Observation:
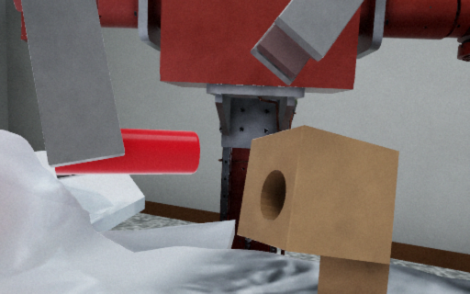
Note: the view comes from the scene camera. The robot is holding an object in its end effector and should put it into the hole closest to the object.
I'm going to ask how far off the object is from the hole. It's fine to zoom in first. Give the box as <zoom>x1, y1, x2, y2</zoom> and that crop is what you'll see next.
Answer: <zoom>30, 24, 300, 294</zoom>
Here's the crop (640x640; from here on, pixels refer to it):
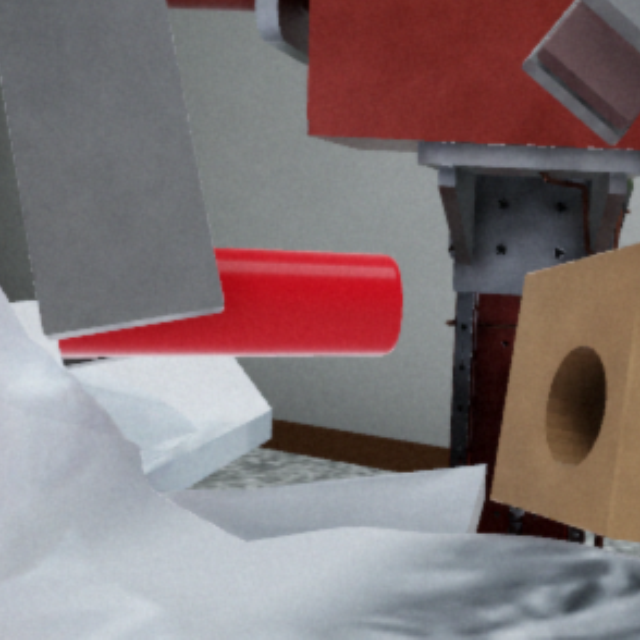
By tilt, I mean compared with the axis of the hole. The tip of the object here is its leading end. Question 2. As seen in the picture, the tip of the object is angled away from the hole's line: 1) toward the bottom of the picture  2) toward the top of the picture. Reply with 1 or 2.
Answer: 2
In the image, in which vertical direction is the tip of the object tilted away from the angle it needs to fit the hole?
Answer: Up
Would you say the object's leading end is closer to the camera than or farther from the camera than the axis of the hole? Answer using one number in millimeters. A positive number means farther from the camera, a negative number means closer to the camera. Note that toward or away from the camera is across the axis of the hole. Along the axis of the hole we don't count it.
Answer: 0.2
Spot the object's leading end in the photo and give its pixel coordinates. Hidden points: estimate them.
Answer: (391, 304)
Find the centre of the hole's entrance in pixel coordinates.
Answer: (574, 406)
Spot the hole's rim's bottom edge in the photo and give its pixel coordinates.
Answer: (562, 467)
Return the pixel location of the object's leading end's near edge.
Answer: (403, 305)
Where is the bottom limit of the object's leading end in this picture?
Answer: (390, 355)
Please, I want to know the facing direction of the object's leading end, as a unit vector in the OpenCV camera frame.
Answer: [0.94, 0.02, 0.34]
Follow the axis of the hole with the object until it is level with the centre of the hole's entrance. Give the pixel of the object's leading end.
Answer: (584, 346)
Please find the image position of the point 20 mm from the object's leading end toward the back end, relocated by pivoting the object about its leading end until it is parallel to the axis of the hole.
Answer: (256, 275)
